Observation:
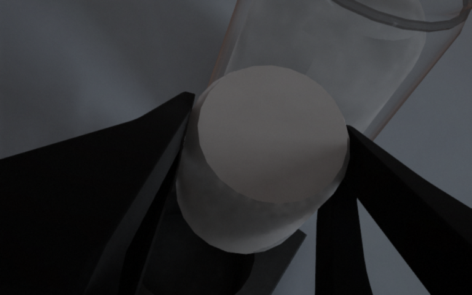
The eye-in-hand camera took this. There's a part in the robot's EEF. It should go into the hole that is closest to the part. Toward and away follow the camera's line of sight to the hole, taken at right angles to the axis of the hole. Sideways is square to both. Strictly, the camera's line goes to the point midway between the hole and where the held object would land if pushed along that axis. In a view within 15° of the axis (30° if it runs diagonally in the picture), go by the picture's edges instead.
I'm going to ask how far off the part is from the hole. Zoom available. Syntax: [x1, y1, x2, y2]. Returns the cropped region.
[60, 5, 350, 295]
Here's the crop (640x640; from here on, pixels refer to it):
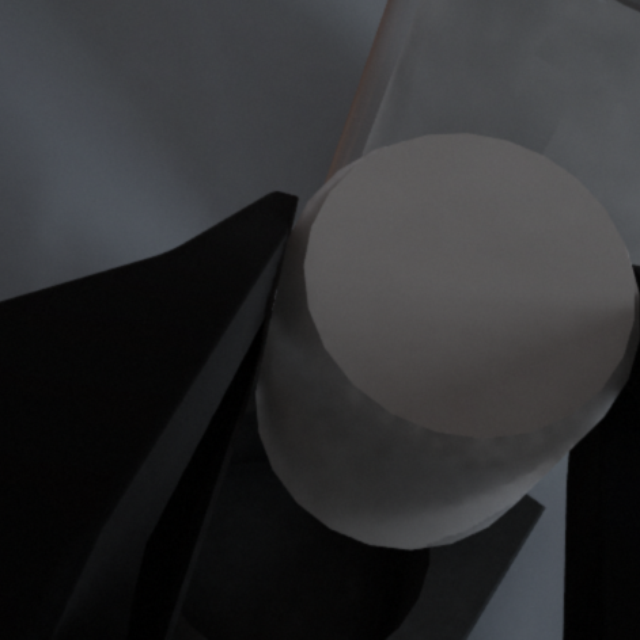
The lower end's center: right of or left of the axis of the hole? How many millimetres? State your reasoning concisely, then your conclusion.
Lower end at (408, 395), hole at (298, 527)
Gap along the axis ≈ 38.5 mm
Pushed straight in, it lands at (326, 540)
Its miss has a component of 30.7 px right
Scale that way ≈ 6.76 px/mm
Offset = 30.7 / 6.76 = 4.5 mm
So: 4.5 mm right
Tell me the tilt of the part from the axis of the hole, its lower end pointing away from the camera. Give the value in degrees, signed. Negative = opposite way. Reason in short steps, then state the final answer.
If it were straight, the part would be seen about 40° from end-on
It's seen about 26° from end-on
Its top leans 40 - 26 = 14° closer to the camera, so its lower end points farther from the camera
So: 14
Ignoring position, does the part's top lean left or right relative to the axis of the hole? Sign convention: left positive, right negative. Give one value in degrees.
1
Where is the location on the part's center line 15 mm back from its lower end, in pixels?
(438, 341)
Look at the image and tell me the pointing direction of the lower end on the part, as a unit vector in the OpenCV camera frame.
[-0.19, 0.46, 0.87]
